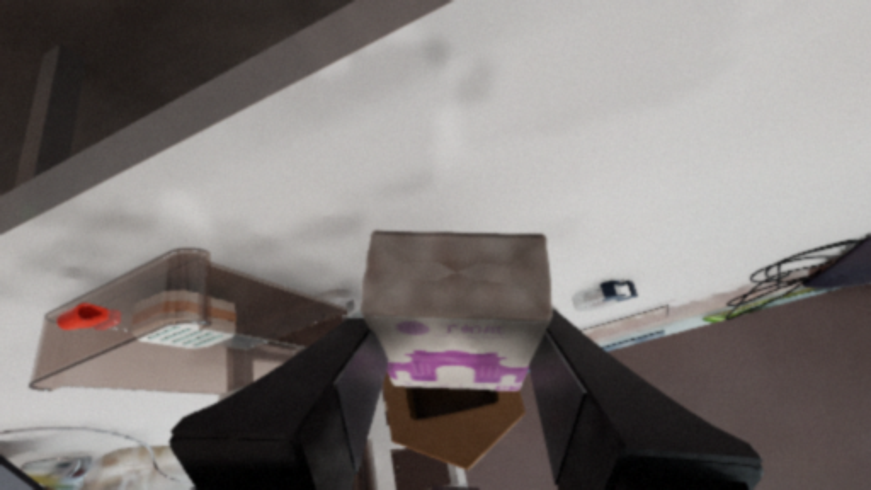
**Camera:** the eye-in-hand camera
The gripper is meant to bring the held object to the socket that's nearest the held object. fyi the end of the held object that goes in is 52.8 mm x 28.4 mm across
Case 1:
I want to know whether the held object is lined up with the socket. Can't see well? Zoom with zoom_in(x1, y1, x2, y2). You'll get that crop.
zoom_in(350, 230, 590, 470)
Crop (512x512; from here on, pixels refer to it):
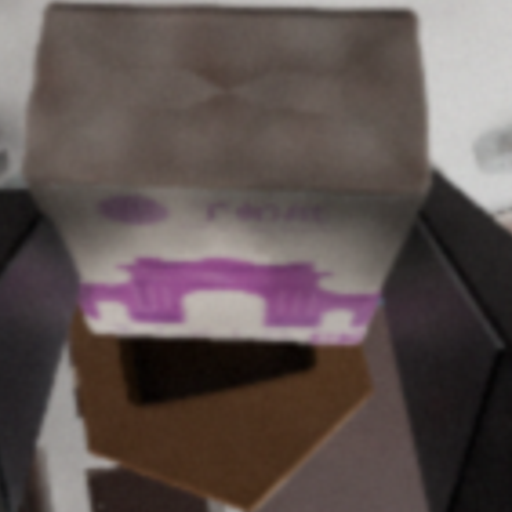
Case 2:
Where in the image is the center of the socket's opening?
[213, 336]
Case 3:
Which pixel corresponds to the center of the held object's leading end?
[226, 271]
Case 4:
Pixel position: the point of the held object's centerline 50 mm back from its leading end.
[226, 169]
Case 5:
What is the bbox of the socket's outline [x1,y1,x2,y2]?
[111, 264, 320, 411]
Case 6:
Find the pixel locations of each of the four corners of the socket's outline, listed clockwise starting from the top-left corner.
[111, 304], [294, 264], [320, 369], [129, 411]
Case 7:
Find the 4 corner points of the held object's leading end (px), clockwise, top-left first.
[99, 201], [358, 209], [364, 347], [86, 336]
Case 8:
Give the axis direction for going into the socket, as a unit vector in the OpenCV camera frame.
[0.08, 0.42, 0.91]
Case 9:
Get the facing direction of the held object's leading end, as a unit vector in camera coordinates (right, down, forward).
[0.04, 0.51, 0.86]
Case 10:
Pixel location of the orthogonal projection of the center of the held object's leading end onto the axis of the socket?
[187, 265]
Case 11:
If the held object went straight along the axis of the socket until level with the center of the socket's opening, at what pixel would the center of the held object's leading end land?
[240, 340]
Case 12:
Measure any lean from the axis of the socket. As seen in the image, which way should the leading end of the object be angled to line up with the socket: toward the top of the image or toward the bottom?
top
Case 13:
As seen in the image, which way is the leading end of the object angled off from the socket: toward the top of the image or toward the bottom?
bottom
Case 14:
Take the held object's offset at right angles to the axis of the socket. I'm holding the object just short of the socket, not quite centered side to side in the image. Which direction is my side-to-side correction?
Leftward.
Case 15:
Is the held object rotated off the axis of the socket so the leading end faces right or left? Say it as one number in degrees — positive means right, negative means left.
-2
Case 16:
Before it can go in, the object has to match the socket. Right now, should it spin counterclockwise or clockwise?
counterclockwise
